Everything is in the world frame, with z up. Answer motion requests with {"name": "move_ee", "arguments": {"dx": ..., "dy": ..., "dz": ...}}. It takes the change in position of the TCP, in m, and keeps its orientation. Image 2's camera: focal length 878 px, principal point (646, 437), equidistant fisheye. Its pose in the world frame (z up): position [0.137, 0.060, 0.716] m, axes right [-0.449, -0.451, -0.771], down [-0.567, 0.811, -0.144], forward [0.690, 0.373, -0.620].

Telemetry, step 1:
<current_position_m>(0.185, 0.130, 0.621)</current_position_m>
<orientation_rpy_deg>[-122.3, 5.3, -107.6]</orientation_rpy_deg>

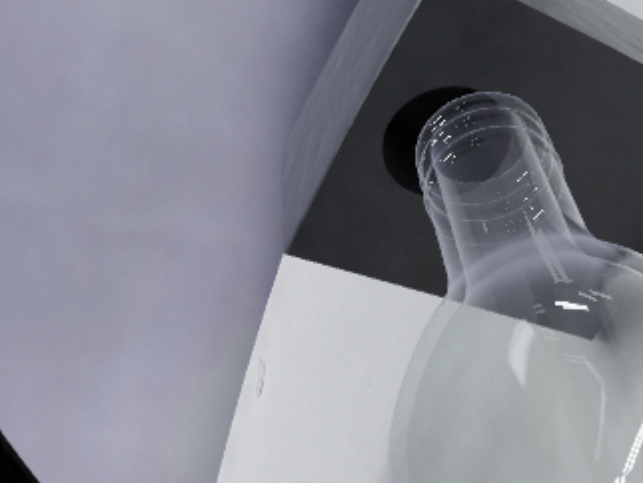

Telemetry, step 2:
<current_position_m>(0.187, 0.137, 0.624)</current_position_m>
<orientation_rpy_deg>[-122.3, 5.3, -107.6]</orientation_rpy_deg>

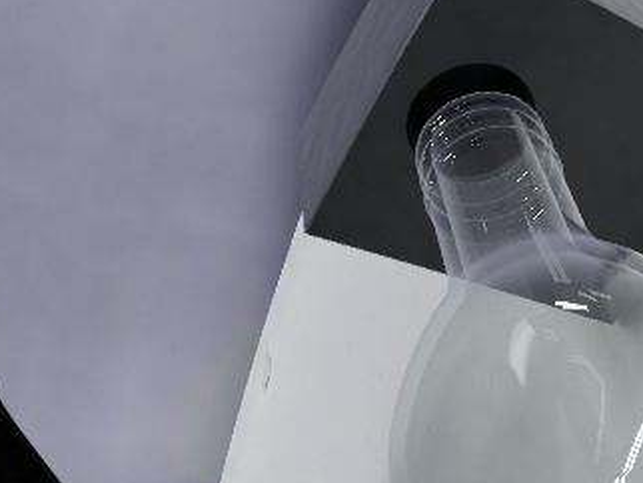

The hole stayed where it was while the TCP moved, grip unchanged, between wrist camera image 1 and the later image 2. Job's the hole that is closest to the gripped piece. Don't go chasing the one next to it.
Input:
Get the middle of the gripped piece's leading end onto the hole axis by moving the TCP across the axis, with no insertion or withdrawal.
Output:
{"name": "move_ee", "arguments": {"dx": 0.000, "dy": 0.000, "dz": 0.000}}

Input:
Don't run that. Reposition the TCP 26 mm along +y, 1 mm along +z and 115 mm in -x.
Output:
{"name": "move_ee", "arguments": {"dx": -0.115, "dy": 0.026, "dz": 0.001}}

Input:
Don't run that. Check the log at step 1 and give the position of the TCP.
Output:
(0.185, 0.130, 0.621)
